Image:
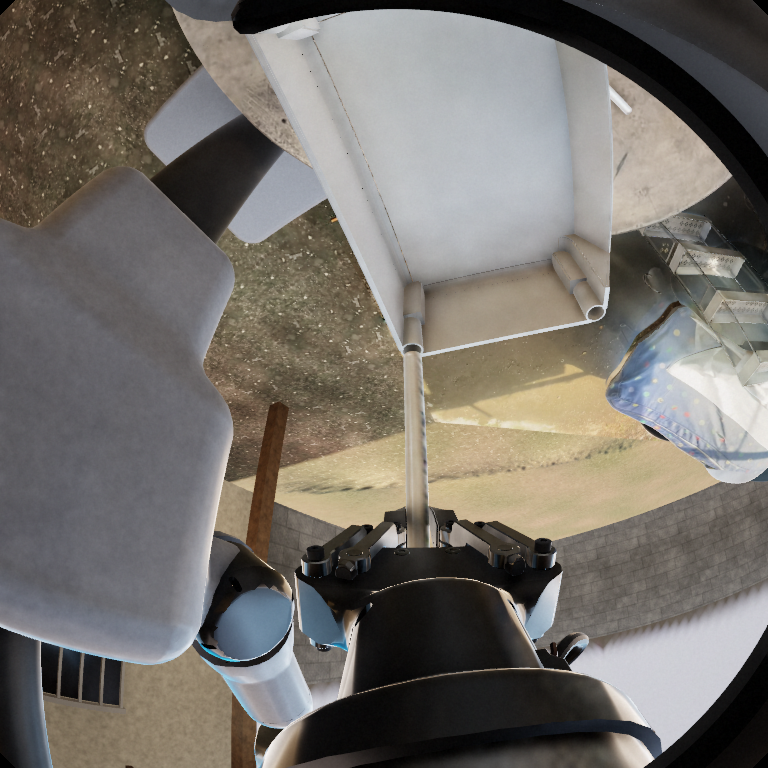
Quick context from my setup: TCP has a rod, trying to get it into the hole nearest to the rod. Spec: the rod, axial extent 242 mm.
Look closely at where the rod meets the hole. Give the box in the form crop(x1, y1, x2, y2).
crop(360, 310, 460, 410)
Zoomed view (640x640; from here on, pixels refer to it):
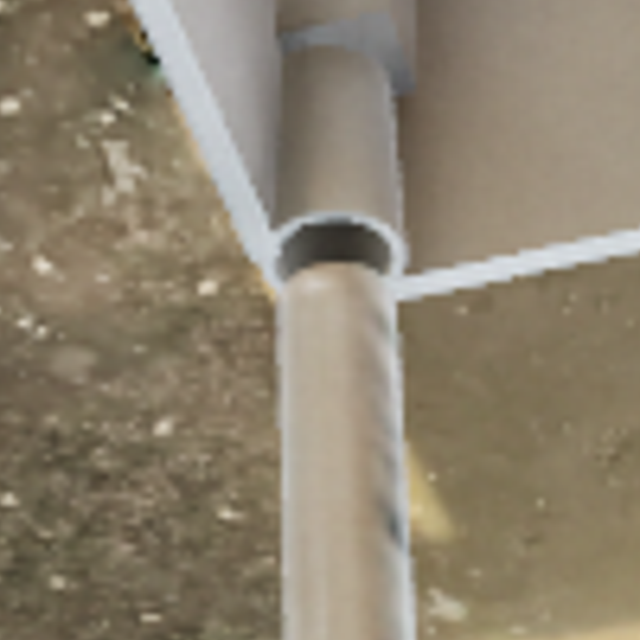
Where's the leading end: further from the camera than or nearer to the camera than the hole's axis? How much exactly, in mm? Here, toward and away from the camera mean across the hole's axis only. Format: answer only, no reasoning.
Nearer, 4 mm
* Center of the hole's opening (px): [333, 261]
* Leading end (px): [336, 298]
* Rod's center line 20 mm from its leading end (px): [342, 434]
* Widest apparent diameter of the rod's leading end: 118 px
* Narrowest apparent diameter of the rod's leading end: 72 px
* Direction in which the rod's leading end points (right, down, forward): [0.01, -0.83, 0.55]
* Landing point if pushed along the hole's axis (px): [332, 240]
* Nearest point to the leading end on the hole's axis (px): [336, 318]
